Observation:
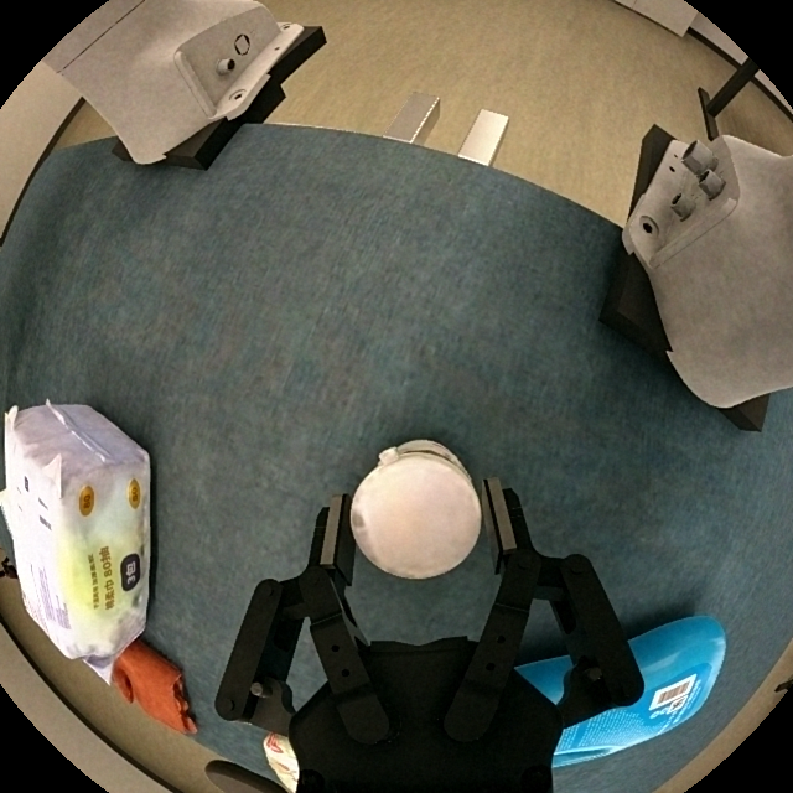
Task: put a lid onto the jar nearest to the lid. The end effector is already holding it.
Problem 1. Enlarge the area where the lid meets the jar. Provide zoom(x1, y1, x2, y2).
zoom(360, 390, 560, 590)
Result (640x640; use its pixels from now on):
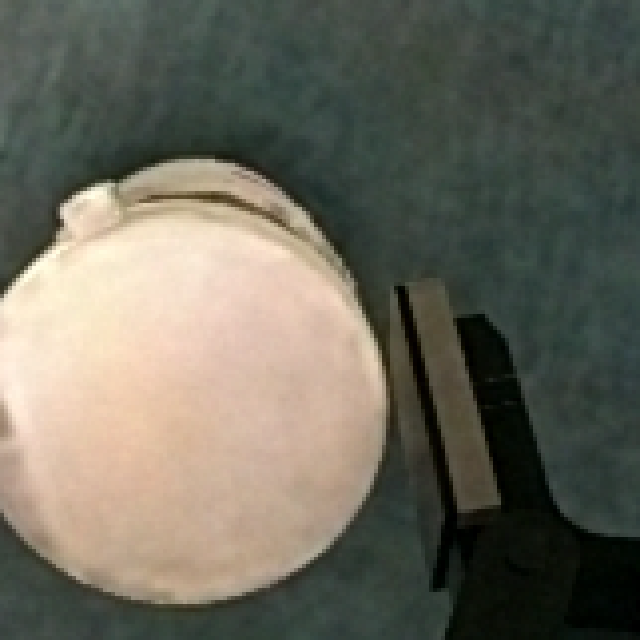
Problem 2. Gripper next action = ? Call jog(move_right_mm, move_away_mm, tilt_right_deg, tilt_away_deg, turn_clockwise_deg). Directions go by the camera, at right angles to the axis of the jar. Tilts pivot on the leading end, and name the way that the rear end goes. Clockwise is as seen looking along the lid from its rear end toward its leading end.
jog(0.7, -2.5, 2, 2, 0)
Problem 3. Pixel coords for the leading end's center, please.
[181, 390]
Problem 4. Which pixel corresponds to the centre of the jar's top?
[189, 353]
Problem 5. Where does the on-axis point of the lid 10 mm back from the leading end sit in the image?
[176, 413]
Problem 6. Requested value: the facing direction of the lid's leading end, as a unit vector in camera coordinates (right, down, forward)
[0.11, 0.04, 0.99]
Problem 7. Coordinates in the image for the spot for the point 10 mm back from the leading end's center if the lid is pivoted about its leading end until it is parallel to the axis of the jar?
[179, 415]
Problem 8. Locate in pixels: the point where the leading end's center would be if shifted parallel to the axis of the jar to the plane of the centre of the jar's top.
[182, 369]
